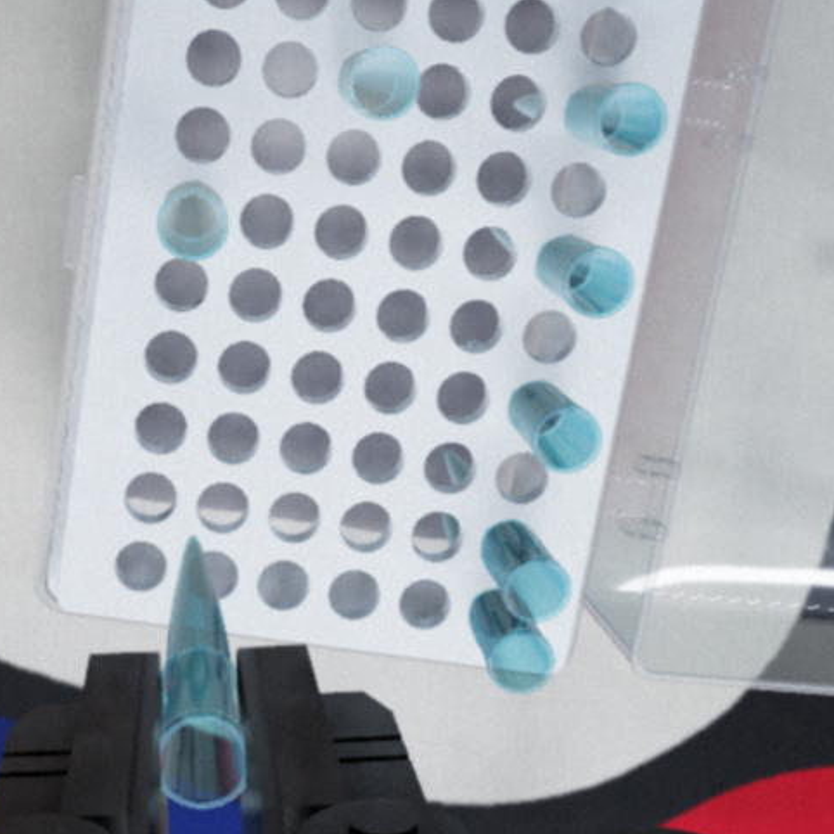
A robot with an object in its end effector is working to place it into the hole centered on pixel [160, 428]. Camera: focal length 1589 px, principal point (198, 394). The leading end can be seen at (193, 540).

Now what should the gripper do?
Shift the object 4.6 mm to the left and 11.4 mm nearer to the camera. Then guide it straight in.
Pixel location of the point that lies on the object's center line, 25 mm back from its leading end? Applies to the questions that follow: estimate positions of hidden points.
(195, 599)
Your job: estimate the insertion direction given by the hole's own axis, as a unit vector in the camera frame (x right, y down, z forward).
[-0.01, -0.22, 0.98]
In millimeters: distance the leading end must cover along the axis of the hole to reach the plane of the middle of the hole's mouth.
Can't tell exactly from nearly end-on: about 11 to 34 mm. A side view would settle it.
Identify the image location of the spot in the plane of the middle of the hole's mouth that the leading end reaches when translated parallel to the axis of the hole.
(192, 504)
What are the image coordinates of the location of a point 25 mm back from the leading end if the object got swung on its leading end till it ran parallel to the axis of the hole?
(194, 605)
